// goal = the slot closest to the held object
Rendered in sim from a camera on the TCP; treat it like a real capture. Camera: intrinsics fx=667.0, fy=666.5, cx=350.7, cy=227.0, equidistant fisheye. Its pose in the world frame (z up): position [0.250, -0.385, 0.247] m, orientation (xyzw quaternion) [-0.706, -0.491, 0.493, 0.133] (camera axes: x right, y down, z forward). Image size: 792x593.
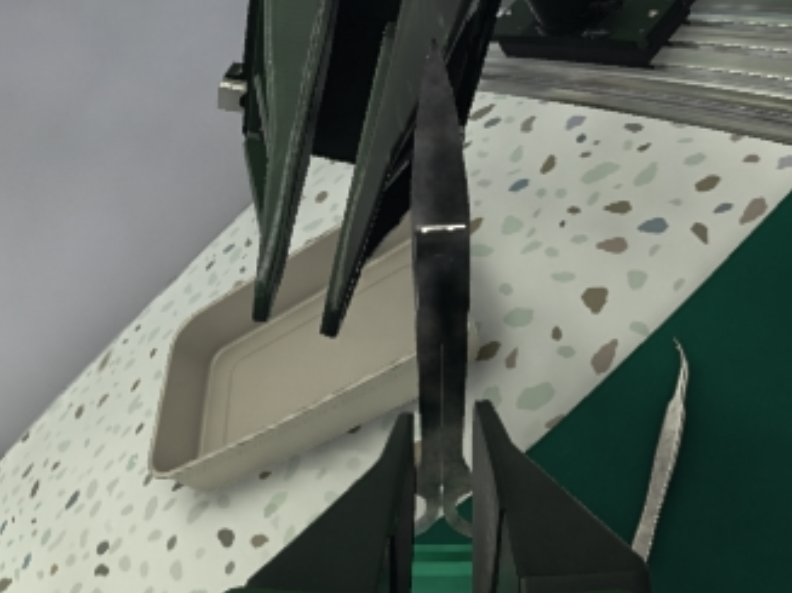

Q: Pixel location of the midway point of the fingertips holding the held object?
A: (443, 442)
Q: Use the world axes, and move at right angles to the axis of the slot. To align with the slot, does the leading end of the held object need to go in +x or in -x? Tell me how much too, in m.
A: +x, 0.0045 m
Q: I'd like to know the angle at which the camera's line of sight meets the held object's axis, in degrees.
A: 38.3°
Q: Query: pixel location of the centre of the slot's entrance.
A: (480, 556)
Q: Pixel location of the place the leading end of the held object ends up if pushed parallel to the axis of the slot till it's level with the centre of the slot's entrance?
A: (440, 548)
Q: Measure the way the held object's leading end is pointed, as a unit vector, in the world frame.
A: [0.17, -0.50, -0.85]
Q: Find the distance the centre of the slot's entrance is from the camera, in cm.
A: 20.5 cm
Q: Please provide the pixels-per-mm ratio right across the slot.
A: 3.4
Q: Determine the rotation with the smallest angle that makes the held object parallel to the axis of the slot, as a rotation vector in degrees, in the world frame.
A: [-1, -2, 1]
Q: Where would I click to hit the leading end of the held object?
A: (440, 537)
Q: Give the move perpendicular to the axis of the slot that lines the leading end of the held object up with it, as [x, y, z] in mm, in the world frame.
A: [4.5, 10.2, -5.1]
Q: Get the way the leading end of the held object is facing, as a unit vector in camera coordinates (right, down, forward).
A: [0.08, 0.90, 0.42]
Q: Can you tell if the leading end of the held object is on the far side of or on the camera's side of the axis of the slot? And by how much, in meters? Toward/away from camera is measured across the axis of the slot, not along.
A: Far side, 0.0024 m
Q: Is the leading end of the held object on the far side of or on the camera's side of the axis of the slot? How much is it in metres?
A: Far side, 0.0024 m
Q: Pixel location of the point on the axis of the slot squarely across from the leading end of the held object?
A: (481, 545)
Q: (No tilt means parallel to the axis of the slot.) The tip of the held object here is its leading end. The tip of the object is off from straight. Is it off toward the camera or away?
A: away
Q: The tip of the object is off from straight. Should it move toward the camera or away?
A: toward
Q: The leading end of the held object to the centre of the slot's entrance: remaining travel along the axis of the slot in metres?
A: 0.0053 m
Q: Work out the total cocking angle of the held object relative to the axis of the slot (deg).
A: 2.7°
